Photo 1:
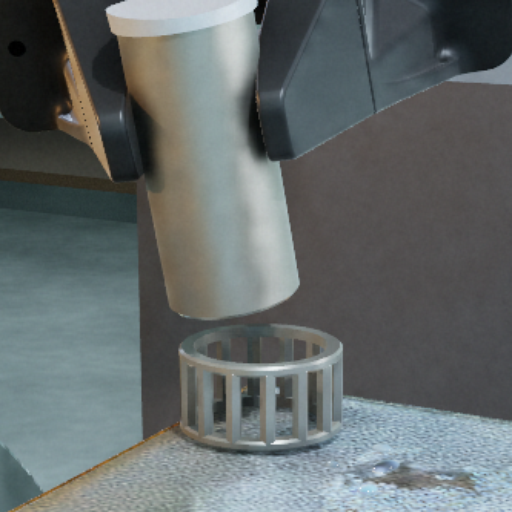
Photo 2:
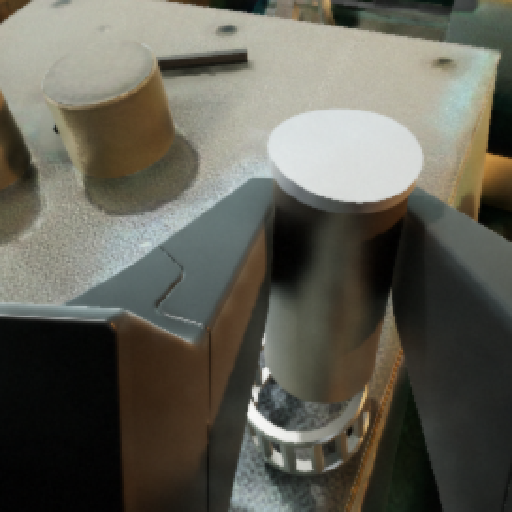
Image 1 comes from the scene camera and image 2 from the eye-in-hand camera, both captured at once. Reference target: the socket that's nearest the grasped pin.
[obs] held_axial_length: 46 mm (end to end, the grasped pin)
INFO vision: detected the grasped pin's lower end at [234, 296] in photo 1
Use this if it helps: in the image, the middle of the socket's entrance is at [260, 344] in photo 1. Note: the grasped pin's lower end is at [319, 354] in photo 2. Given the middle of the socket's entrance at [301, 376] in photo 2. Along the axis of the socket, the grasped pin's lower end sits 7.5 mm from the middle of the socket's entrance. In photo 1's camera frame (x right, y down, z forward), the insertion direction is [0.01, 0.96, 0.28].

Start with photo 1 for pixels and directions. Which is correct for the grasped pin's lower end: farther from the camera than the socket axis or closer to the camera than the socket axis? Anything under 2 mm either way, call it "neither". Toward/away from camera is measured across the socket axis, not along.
neither
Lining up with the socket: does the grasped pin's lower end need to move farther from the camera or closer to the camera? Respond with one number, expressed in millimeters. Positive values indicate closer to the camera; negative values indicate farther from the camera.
0.5
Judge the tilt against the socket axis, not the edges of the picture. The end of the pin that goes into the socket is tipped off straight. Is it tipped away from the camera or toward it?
away
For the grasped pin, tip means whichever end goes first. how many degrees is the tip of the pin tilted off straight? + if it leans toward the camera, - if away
-5°
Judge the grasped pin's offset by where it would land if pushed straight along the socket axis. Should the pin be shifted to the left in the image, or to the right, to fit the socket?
It should be shifted to the right.
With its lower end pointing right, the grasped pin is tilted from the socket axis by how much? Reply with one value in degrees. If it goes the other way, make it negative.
9
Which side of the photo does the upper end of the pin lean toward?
The left.
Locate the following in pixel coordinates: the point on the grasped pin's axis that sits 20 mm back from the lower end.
[211, 169]
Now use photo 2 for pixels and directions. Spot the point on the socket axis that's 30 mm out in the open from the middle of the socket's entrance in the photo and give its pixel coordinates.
[285, 277]
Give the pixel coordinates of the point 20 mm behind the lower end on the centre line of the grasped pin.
[329, 275]
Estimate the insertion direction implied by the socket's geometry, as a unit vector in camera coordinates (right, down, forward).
[0.11, 0.78, 0.62]
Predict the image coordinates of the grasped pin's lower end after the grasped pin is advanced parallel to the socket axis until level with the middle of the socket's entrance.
[322, 375]
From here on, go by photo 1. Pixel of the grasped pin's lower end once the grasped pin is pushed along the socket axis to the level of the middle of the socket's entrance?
[235, 344]
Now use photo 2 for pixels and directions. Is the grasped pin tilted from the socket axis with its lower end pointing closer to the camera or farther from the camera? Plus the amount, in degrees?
5 degrees closer
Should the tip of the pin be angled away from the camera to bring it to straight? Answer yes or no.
yes
